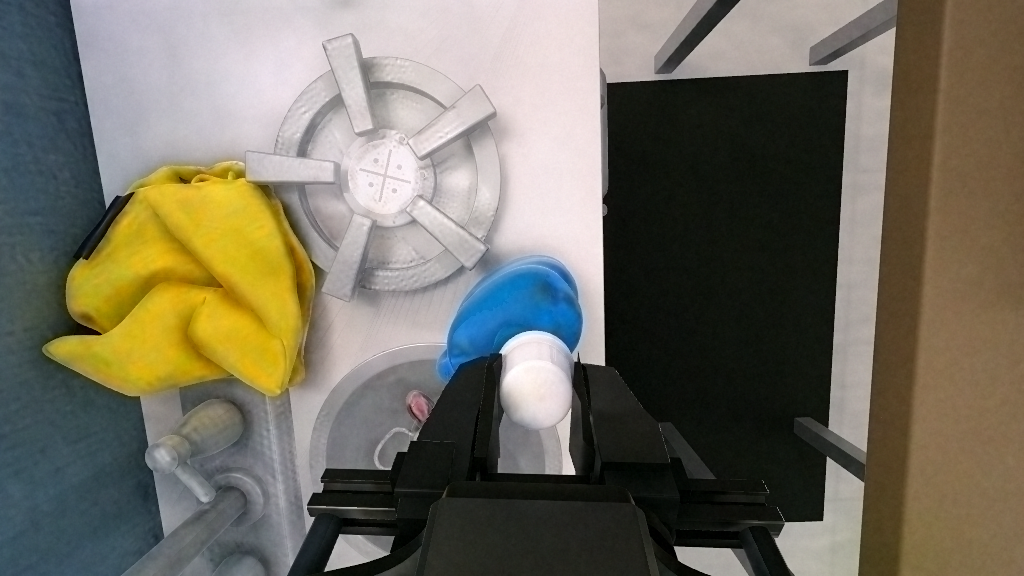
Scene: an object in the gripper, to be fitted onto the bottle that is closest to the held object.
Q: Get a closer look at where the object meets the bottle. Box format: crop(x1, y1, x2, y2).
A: crop(470, 280, 610, 420)
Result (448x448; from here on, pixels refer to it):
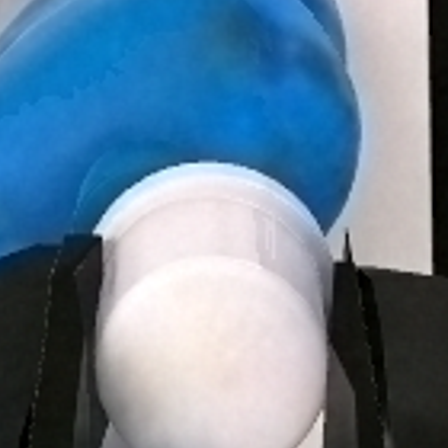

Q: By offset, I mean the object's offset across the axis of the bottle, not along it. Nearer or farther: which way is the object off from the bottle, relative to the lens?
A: Farther

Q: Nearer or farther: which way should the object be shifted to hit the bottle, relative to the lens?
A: Nearer

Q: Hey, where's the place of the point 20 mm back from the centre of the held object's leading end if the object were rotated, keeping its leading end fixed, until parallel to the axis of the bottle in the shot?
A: [216, 357]

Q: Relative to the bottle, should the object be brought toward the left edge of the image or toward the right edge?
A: It should be brought toward the left edge.

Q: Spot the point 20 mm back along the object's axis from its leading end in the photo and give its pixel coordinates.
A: [211, 357]

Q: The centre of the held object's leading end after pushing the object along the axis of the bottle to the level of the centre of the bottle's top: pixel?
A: [207, 280]

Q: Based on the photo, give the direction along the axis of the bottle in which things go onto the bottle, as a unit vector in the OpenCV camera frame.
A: [0.02, -0.13, 0.99]

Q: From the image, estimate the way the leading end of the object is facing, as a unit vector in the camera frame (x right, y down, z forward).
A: [0.04, -0.13, 0.99]

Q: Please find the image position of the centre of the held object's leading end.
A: [207, 282]

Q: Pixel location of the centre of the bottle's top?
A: [146, 239]

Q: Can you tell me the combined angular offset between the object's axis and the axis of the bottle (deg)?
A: 1°
